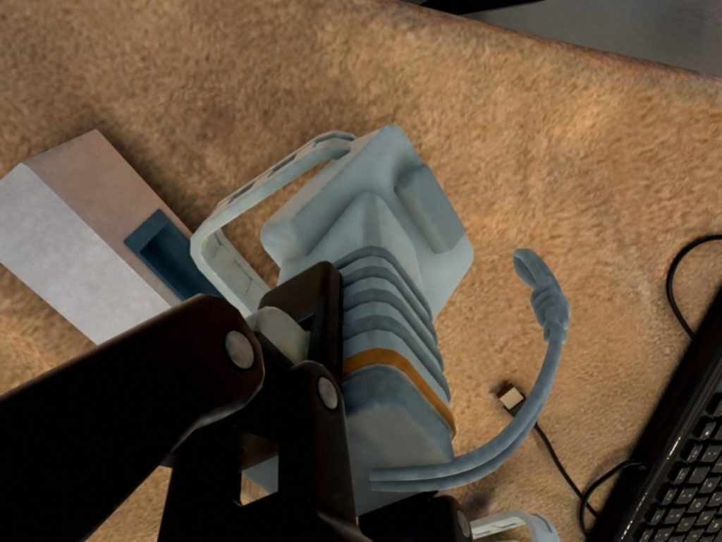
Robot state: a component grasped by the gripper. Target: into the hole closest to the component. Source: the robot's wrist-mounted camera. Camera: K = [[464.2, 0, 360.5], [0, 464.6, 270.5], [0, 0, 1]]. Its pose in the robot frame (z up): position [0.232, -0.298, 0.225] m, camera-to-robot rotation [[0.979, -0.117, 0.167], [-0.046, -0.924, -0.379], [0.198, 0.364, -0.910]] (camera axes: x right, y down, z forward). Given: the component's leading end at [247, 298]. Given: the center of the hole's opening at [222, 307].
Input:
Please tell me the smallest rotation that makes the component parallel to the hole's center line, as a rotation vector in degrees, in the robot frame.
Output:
[1, -1, 0]
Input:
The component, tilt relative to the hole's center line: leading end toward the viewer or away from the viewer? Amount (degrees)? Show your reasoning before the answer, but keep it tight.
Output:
If it were straight, the component would be seen about 58° from end-on
It's seen about 60° from end-on
Its rear end leans 60 - 58 = 2° away from the viewer, so its leading end points toward the viewer
=> Toward, 2°
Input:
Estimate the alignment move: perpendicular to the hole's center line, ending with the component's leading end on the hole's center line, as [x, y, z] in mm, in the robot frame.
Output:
[-4.9, 3.5, 8.0]
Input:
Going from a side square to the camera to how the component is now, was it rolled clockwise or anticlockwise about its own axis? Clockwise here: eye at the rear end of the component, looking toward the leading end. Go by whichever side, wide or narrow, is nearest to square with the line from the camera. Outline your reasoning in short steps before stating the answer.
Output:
Across its leading end, its midline runs from [198, 244] to [291, 346]
Square to the camera, that would run from [210, 236] to [284, 359]
So it's rolled about 20° anticlockwise
=> Anticlockwise
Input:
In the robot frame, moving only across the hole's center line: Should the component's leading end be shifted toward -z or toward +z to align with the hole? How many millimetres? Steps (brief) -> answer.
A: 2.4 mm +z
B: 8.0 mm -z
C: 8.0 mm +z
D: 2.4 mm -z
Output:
Move toward the bottom of the picture ≈ -2.2 mm, along [0.41, -0.85, 0.34]
Move away from the viewer ≈ -9.7 mm, along [0.41, -0.17, -0.90]
z: -2.2 × 0.34 + -9.7 × -0.9 = 8.0 mm
=> C
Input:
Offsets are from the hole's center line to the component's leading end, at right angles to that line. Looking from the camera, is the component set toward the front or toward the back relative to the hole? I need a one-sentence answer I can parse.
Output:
It is set toward the back.
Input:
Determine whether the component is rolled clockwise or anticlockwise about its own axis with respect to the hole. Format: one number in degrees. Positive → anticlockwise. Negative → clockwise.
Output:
0
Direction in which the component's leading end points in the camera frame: [-0.84, 0.46, 0.29]
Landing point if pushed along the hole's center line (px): [236, 304]
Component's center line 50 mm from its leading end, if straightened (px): [343, 242]
